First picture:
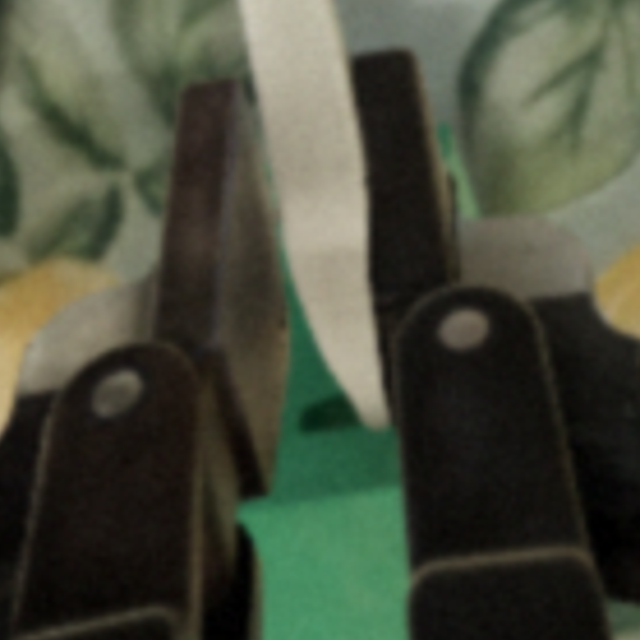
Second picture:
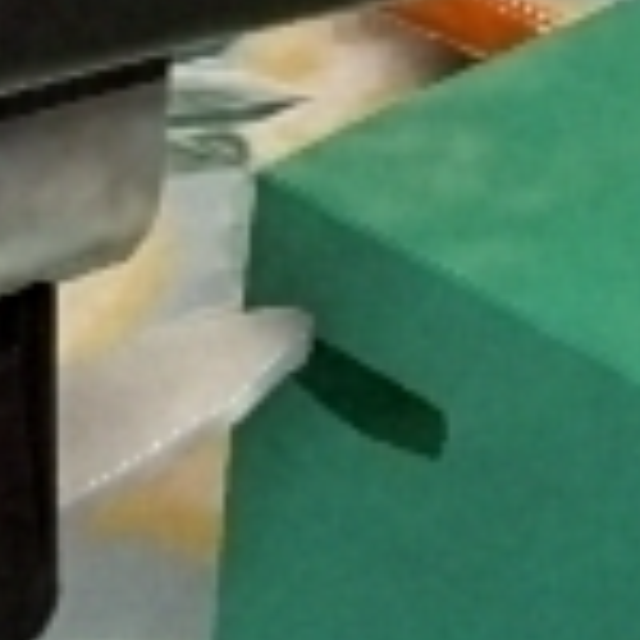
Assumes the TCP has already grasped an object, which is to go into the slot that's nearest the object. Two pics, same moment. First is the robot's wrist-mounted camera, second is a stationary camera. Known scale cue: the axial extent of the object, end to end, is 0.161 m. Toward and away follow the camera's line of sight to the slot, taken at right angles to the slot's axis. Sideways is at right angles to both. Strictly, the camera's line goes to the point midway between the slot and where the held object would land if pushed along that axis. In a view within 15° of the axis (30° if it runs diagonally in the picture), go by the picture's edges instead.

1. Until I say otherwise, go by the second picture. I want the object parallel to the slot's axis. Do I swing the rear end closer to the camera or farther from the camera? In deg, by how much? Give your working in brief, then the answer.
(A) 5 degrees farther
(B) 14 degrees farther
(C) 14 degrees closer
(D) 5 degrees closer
If it were straight, the object would be seen about 49° from end-on
It's seen about 54° from end-on
Its rear end leans 54 - 49 = 5° farther from the camera, so its leading end points closer to the camera
Answer: D
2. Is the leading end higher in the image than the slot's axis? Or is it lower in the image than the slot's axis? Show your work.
Leading end at (302, 326), slot at (362, 398)
Gap along the axis ≈ 1.7 mm
Pushed straight in, it lands at (318, 317)
Its miss has a component of 91.6 px up in the image
Scale that way ≈ 14.57 px/mm
Offset = 91.6 / 14.57 = 6.3 mm
Answer: Higher
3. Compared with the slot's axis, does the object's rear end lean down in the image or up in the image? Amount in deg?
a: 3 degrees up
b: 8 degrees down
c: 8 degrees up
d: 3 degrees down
a
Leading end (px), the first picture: (381, 421)
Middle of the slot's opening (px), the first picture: (352, 408)
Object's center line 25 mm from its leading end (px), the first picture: (341, 255)
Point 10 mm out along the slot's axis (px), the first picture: (328, 349)
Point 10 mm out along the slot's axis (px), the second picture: (266, 459)
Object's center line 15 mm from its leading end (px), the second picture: (132, 411)
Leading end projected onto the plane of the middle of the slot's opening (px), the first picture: (385, 431)
